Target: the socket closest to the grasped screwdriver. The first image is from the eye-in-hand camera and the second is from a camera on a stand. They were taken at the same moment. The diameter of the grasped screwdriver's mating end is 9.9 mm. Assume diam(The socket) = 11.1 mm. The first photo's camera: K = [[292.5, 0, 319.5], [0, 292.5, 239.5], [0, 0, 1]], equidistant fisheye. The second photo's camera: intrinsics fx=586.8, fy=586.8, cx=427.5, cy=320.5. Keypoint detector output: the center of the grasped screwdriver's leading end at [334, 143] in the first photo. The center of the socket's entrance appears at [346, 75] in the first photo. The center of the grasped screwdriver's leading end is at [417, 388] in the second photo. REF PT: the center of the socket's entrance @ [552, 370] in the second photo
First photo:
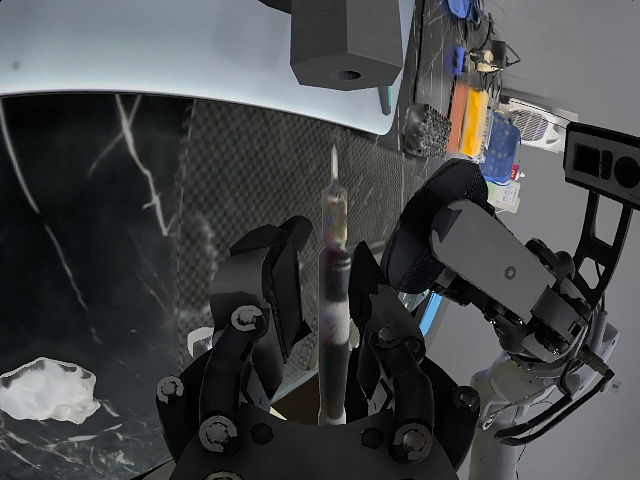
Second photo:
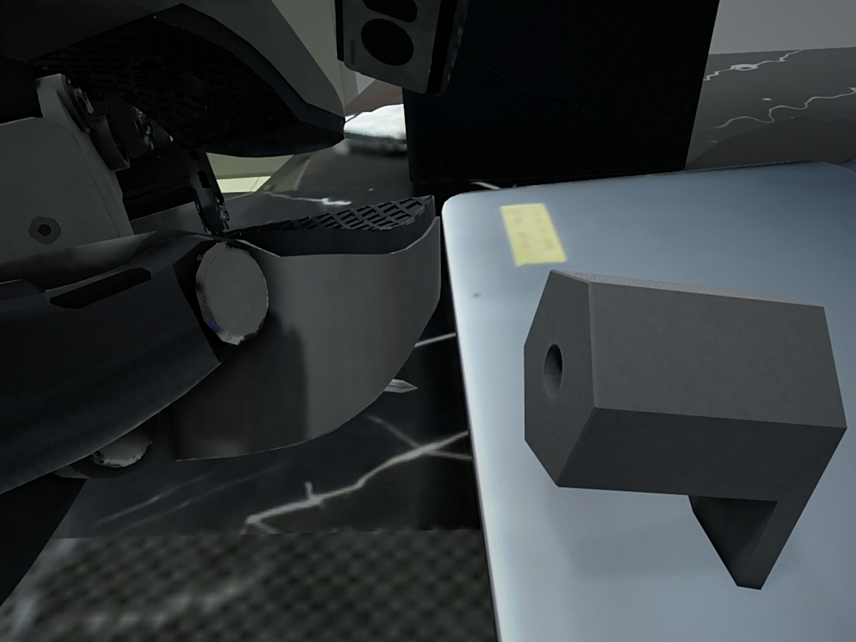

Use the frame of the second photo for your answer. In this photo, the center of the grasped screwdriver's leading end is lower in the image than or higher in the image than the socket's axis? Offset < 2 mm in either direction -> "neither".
Lower
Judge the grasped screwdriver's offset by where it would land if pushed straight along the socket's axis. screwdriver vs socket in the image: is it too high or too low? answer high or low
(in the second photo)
low
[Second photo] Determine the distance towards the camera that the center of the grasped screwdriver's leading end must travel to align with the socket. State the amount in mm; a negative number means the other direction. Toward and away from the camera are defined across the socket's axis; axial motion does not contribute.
3.5
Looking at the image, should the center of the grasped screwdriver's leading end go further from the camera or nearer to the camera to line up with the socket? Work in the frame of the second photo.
Nearer
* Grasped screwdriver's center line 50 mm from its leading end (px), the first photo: [334, 267]
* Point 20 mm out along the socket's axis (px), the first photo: [347, 124]
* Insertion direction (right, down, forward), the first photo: [0.00, -0.98, -0.22]
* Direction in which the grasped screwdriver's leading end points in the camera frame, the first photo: [-0.01, -0.98, -0.19]
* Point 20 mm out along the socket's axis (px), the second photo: [456, 362]
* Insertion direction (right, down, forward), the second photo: [0.99, 0.10, 0.12]
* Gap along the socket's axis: 26.9 mm
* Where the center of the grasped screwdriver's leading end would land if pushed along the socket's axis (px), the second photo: [545, 398]
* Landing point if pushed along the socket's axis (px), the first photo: [334, 79]
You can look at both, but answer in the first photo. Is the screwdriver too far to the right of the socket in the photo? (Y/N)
N
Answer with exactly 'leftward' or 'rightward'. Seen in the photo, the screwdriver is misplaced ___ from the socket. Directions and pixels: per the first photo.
leftward
